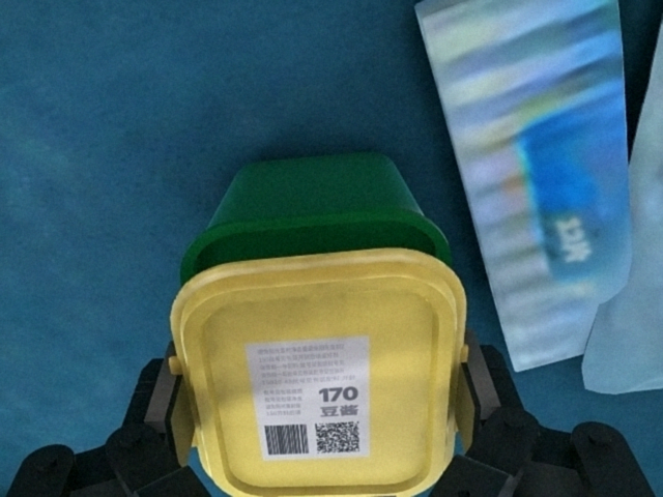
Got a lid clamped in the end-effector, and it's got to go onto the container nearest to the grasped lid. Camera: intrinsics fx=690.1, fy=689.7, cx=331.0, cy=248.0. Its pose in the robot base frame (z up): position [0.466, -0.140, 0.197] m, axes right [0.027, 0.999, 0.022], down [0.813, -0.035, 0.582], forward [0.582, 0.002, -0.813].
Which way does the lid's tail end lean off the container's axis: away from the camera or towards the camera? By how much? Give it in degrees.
away, 1°
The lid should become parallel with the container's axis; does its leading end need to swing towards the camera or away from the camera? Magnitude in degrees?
away, 1°
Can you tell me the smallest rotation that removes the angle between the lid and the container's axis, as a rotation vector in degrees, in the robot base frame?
[0, -1, 0]
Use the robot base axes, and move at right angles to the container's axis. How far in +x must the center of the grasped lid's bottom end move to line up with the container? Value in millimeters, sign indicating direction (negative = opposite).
-5
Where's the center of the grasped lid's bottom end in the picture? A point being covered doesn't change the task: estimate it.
x=321, y=388
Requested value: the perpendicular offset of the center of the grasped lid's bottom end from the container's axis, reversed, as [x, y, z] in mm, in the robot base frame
[-4.5, -0.2, 0.0]
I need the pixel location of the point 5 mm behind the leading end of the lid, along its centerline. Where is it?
x=321, y=402
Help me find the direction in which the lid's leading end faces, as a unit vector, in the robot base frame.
[-0.02, 0.00, -1.00]
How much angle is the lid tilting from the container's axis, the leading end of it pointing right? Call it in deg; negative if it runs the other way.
0
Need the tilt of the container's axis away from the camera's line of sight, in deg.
44°
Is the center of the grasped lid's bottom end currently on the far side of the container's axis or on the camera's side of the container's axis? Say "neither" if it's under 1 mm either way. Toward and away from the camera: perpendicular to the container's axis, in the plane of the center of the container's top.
far side
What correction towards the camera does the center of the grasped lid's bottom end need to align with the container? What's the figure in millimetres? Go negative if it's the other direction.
5
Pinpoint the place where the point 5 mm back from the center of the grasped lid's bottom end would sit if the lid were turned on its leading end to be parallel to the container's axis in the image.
x=321, y=402
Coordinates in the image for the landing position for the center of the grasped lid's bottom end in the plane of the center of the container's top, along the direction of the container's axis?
x=321, y=362
